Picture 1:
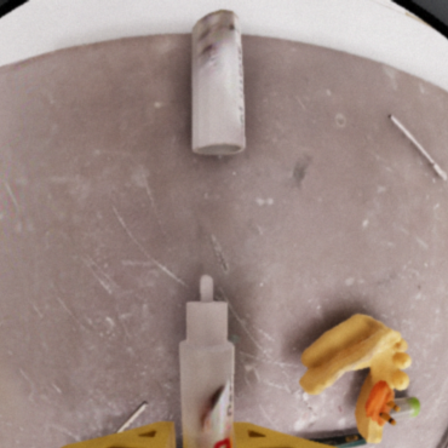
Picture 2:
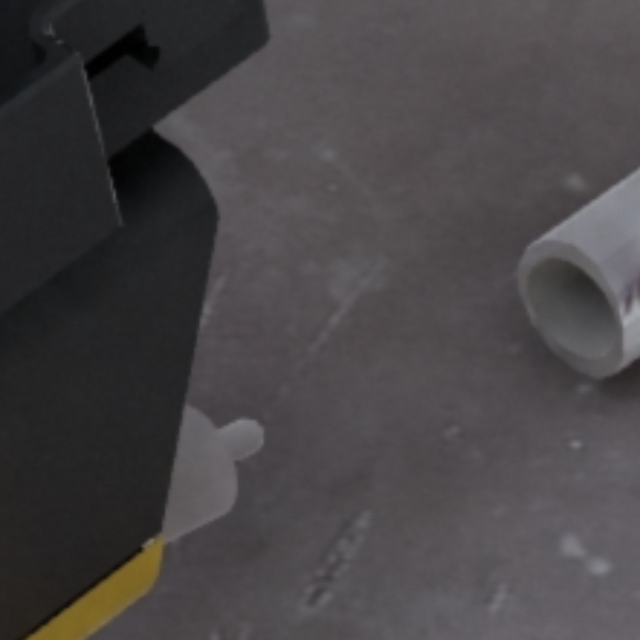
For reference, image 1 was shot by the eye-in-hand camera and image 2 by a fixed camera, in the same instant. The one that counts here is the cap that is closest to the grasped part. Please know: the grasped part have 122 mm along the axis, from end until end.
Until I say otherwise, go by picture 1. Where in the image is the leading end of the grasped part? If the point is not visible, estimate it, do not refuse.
[206, 274]

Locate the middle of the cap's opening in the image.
[218, 149]

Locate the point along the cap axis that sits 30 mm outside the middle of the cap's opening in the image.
[218, 251]

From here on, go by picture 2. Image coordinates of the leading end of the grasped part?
[259, 430]

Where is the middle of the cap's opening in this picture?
[571, 307]

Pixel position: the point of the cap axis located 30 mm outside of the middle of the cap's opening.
[335, 473]

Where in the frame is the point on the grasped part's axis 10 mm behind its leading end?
[176, 469]

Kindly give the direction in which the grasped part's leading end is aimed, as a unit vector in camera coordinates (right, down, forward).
[0.68, -0.36, 0.64]

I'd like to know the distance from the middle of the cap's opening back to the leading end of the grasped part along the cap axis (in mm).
35

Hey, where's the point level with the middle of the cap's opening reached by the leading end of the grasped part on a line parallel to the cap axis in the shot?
[541, 234]

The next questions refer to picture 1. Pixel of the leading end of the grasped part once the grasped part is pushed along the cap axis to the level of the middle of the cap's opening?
[206, 143]

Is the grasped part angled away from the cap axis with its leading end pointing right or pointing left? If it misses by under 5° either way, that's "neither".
neither

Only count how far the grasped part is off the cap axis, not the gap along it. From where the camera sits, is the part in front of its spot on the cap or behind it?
in front

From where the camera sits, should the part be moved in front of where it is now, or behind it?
behind

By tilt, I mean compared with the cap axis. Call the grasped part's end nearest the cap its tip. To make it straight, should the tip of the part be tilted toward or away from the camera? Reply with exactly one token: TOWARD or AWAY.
TOWARD

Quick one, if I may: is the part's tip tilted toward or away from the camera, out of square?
Away
